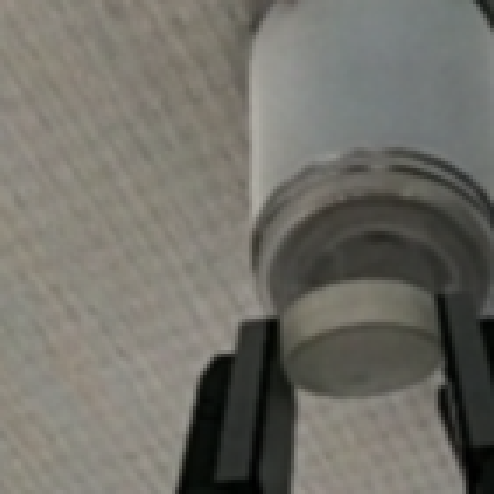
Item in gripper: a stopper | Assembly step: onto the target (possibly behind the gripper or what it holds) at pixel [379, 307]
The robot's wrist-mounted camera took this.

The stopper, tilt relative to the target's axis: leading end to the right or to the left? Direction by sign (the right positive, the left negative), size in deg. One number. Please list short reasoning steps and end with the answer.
Leading end at (360, 321)
10 mm back along its center line: (365, 373)
If it were straight, that would be at (360, 362)
The difference has a component of 5.6 px to the right
At about 5.58 px/mm, that's 5.6 / 5.58 = 1.0 mm
Its rear end leans asin(1.0 / 10) = 6° that way, so its leading end points to the left
So: -6
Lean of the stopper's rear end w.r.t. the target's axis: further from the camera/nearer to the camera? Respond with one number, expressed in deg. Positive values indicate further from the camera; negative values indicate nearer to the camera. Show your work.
Leading end at (360, 321)
10 mm back along its center line: (365, 373)
If it were straight, that would be at (360, 362)
The difference has a component of 13.5 px further from the camera
At about 4.15 px/mm, that's 13.5 / 4.15 = 3.3 mm
Its rear end leans asin(3.3 / 10) = 19° that way, so its leading end points nearer to the camera
So: 19
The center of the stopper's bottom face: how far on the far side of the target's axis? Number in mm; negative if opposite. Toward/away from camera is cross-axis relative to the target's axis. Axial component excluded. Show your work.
Leading end at (360, 321), target at (379, 307)
Gap along the axis ≈ 12.6 mm
Pushed straight on, it lands at (361, 276)
Its miss has a component of 31.8 px nearer to the camera
Scale that way ≈ 3.84 px/mm
Offset = 31.8 / 3.84 = 8.3 mm
So: -8.3
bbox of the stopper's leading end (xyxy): [280, 279, 440, 358]
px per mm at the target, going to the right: 4.9
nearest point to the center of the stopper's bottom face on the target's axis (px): (379, 354)
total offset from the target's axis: 9.0 mm
